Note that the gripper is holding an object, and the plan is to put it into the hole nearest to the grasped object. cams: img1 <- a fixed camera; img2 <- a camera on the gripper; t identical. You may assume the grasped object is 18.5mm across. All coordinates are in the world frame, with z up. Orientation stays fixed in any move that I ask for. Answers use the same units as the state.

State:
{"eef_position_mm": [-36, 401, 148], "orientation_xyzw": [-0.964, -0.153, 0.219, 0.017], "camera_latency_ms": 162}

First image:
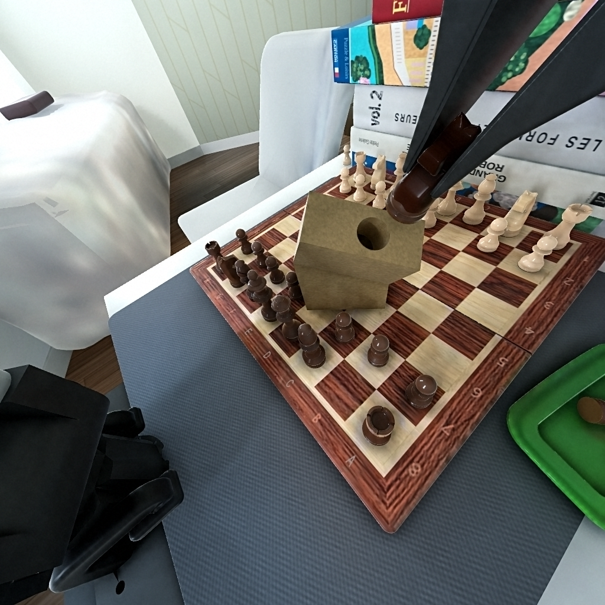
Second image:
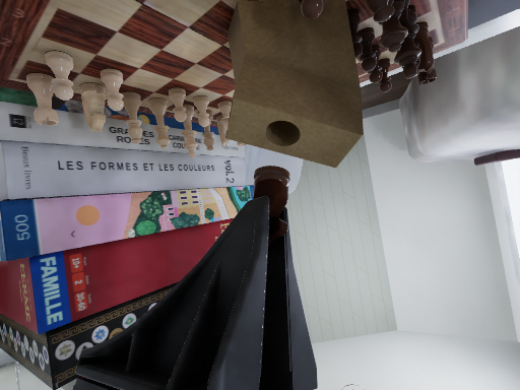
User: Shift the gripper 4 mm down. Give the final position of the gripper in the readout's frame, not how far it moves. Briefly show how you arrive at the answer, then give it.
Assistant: Now at [-36, 401, 148]
Move by [0, 0, -4]
x: -36 + 0 = -36
y: 401 + 0 = 401
z: 148 - 4 = 144
Final answer: [-36, 401, 144]
